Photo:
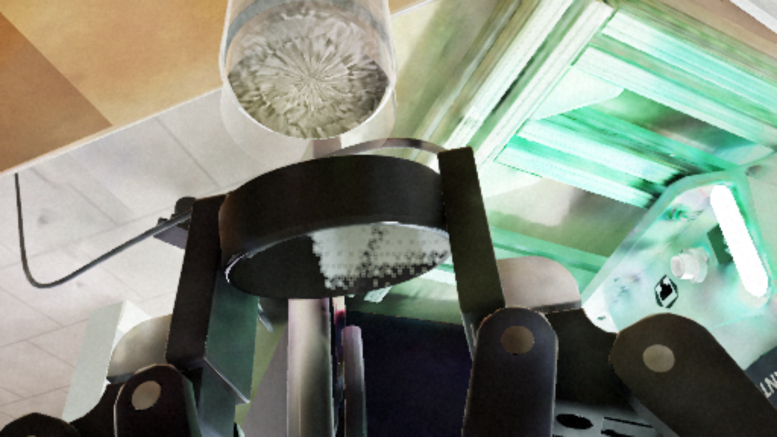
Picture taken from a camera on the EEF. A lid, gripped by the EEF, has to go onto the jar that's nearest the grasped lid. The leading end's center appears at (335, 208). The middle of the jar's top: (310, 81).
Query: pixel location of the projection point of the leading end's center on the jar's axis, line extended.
(310, 208)

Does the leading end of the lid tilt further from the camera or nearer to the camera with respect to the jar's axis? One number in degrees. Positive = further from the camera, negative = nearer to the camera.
-19

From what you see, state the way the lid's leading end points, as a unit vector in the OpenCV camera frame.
[-0.16, -0.92, 0.36]

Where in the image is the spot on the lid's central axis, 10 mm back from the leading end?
(341, 255)

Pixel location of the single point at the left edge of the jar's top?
(230, 80)

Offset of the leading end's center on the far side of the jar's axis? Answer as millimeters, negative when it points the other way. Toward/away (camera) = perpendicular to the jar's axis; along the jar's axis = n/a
0

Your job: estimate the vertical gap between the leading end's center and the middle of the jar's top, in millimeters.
42 mm

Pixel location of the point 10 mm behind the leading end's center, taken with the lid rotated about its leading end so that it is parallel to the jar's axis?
(336, 247)
